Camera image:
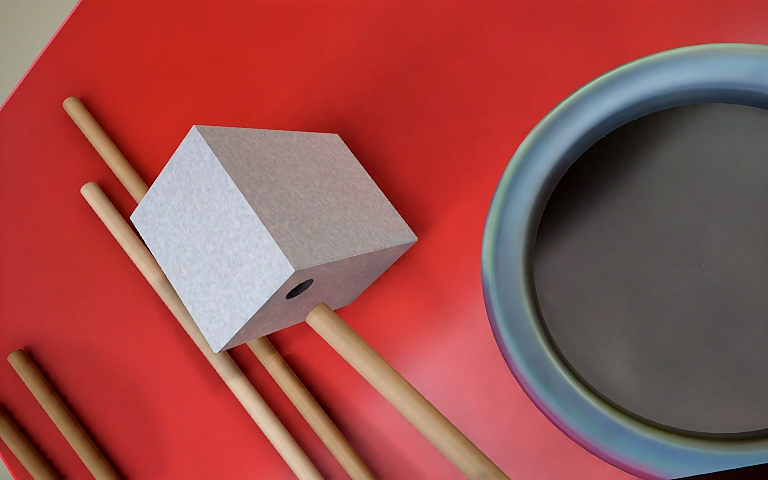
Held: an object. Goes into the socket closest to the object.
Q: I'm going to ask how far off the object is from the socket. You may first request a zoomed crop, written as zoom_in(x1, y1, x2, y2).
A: zoom_in(240, 230, 440, 430)
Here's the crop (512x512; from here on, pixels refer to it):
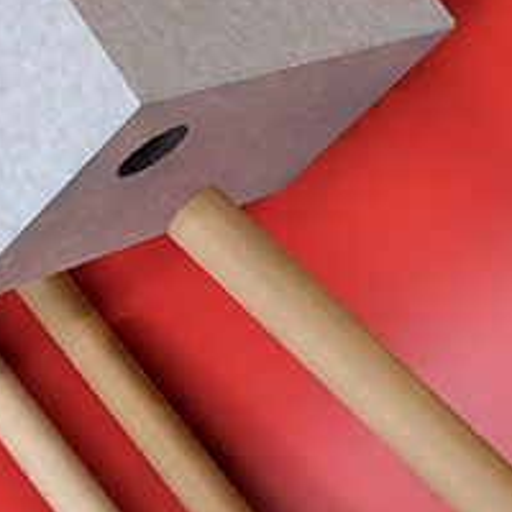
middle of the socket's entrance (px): (152, 151)
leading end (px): (189, 207)
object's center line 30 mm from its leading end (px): (413, 420)
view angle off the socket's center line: 75.1 deg
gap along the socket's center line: 5.6 mm
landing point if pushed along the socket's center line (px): (158, 162)

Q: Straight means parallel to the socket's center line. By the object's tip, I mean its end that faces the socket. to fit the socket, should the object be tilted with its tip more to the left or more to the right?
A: right

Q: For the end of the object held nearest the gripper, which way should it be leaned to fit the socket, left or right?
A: left

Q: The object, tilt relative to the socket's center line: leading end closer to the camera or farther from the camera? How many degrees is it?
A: farther, 2.0 deg

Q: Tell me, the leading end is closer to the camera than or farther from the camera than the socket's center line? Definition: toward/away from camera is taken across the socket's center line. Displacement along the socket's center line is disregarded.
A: farther

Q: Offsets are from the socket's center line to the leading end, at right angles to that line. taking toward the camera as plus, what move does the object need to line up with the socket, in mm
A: +4.6 mm
